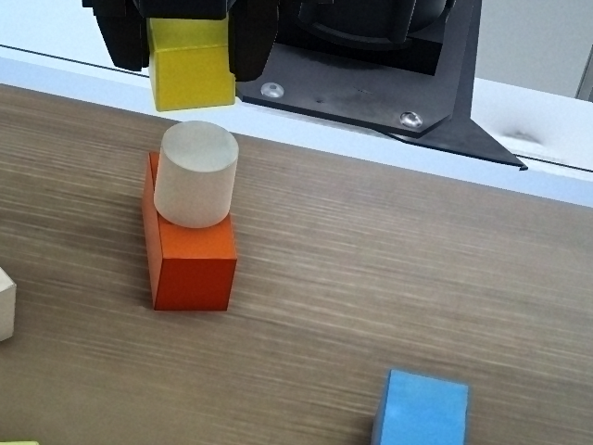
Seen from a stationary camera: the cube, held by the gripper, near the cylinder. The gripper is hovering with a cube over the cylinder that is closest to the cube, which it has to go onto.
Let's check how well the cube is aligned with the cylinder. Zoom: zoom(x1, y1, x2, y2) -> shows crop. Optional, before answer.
zoom(70, 10, 300, 240)
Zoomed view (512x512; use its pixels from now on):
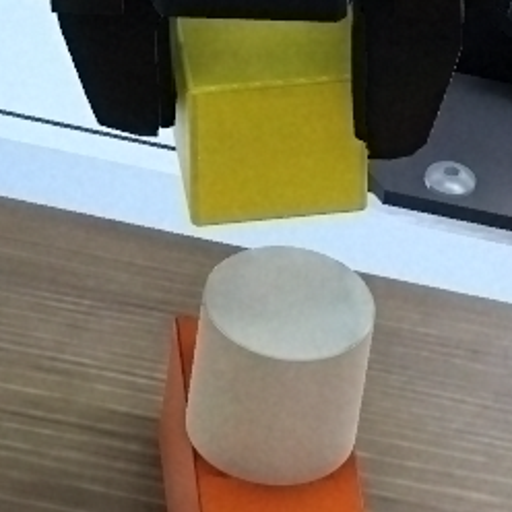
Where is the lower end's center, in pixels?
[267, 163]
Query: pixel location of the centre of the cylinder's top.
[290, 300]
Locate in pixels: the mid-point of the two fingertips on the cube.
[267, 109]
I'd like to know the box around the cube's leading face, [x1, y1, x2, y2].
[168, 100, 369, 229]
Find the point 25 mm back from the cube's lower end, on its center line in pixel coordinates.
[266, 46]
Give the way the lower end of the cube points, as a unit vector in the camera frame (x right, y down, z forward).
[-0.04, 0.71, 0.70]
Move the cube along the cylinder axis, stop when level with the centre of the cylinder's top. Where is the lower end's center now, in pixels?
[249, 284]
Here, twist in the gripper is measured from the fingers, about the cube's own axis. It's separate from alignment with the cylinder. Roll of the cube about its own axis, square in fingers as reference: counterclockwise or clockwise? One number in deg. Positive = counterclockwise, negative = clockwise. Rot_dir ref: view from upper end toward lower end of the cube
11
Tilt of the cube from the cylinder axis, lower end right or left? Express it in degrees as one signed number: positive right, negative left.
7
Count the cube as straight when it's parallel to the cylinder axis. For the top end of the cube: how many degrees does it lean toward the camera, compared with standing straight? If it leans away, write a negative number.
+2°
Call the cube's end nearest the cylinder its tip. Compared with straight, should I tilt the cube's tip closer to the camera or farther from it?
Closer to the camera.
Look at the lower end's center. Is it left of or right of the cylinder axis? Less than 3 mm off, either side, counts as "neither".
Left
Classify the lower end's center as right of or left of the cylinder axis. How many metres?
Left, 0.0072 m
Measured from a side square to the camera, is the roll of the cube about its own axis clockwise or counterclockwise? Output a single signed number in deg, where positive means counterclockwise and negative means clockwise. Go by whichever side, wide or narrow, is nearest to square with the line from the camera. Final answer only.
8
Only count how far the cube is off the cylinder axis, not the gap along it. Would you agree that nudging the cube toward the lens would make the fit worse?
No
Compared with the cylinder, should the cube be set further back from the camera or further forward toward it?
Further forward
